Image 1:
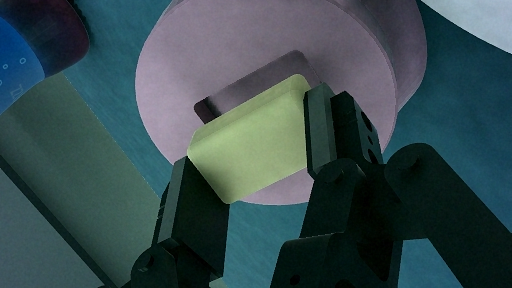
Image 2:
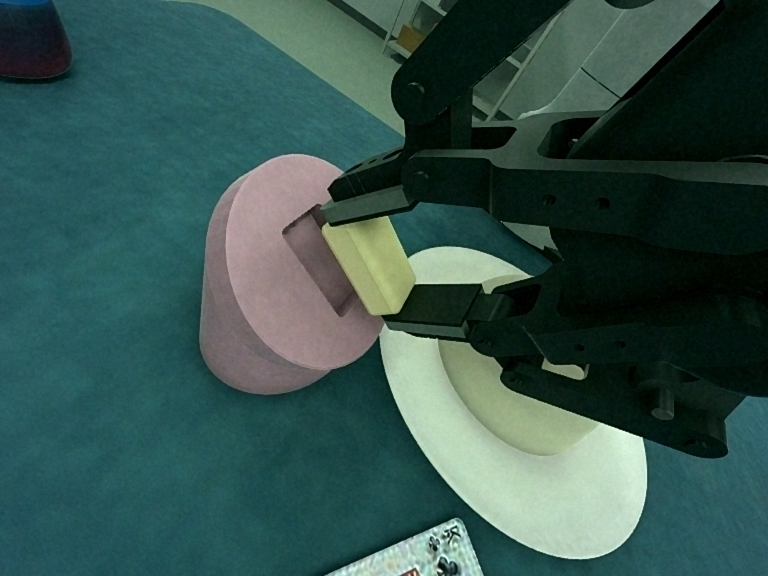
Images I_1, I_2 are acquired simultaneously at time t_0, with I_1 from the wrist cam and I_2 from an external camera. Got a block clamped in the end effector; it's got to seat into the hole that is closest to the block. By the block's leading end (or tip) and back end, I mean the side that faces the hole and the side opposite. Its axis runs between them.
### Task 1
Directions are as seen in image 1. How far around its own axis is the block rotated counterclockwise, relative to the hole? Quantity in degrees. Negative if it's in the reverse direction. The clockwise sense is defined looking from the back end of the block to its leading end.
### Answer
0.3
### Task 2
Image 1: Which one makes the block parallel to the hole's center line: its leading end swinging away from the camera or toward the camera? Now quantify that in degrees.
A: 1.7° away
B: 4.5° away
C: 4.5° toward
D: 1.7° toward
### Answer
C
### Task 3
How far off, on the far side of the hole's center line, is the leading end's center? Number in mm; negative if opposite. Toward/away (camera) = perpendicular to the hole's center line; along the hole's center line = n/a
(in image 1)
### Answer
-1.8
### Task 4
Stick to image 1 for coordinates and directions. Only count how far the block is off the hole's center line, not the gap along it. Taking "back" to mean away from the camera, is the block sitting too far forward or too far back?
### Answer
too far forward
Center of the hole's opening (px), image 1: (263, 107)
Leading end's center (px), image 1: (264, 129)
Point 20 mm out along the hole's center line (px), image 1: (255, 141)
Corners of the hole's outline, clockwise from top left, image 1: (188, 107), (297, 47), (340, 108), (233, 160)
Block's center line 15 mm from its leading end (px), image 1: (259, 153)
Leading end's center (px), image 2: (358, 260)
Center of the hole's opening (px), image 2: (330, 261)
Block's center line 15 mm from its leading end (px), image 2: (389, 254)
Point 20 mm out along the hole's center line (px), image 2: (365, 252)
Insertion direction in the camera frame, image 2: [-0.79, 0.11, 0.61]
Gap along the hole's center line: 14.5 mm
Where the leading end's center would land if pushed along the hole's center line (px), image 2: (333, 265)
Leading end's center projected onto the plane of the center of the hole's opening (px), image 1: (269, 104)
